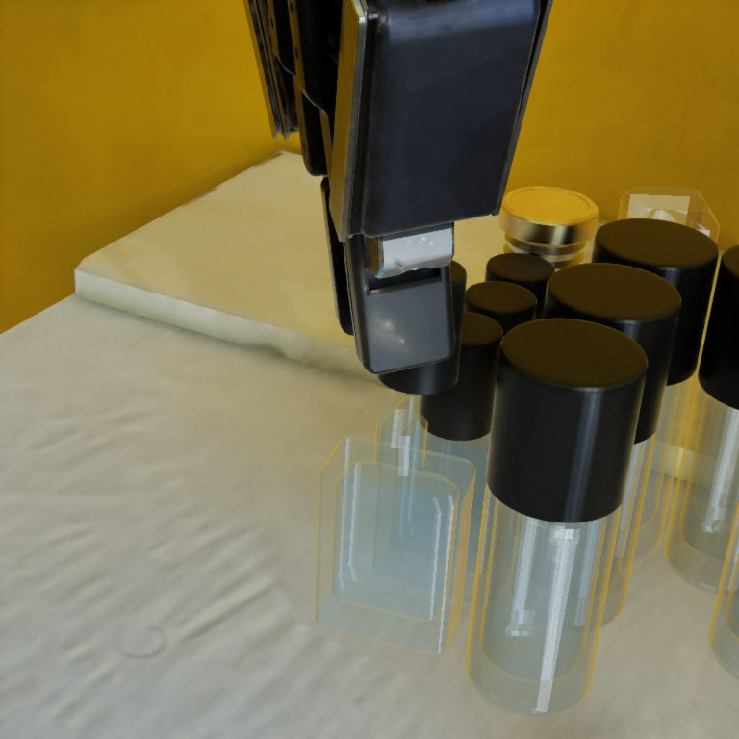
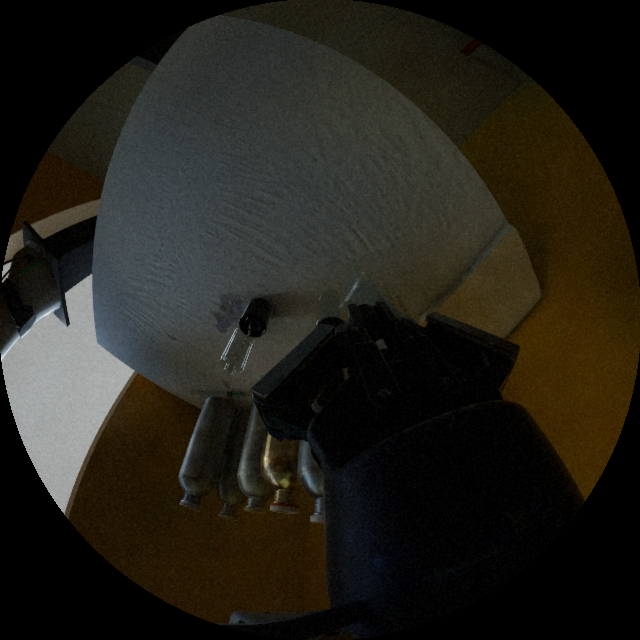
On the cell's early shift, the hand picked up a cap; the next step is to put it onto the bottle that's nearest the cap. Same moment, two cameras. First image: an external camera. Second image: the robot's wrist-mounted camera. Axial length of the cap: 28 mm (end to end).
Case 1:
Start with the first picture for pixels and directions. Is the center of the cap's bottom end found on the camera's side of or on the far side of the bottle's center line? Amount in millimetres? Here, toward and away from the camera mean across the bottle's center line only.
Far side, 1.9 mm
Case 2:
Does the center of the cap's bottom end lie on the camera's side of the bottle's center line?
No
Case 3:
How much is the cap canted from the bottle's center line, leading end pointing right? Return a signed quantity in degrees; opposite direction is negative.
0
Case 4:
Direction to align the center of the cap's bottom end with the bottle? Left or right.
Left
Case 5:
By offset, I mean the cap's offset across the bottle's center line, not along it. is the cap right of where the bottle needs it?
yes
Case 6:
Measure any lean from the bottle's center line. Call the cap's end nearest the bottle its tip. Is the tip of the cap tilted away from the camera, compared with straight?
No
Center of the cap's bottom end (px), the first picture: [417, 375]
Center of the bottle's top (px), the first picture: [402, 422]
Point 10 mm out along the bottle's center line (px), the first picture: [404, 386]
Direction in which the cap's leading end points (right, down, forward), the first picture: [-0.05, 0.89, 0.45]
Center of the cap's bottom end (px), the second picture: [363, 314]
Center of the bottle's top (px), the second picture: [360, 303]
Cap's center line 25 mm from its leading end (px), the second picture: [369, 332]
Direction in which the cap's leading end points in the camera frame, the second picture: [-0.03, -0.56, 0.83]
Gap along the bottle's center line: 12.2 mm
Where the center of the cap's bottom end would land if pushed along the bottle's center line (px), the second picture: [361, 306]
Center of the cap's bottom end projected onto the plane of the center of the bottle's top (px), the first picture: [414, 419]
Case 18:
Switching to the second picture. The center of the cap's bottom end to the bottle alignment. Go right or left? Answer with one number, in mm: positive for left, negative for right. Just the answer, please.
0.1
